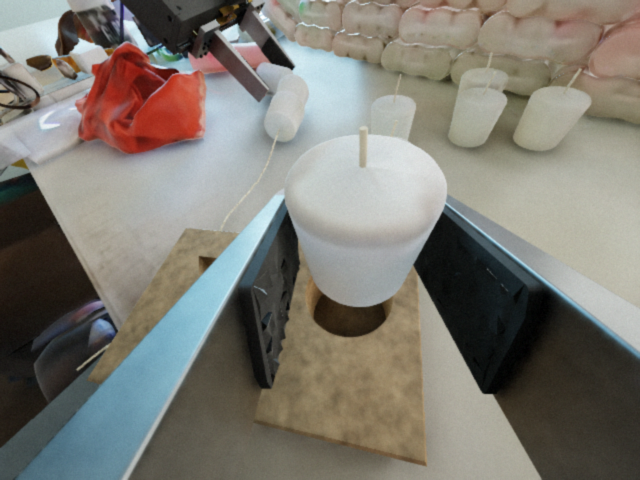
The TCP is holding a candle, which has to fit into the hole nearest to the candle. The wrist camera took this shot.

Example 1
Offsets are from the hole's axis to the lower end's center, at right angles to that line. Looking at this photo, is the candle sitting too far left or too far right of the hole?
It's sitting too far right.
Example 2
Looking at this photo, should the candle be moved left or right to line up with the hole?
It should be moved left.
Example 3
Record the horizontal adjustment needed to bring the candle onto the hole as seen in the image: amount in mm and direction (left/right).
3.5 mm left
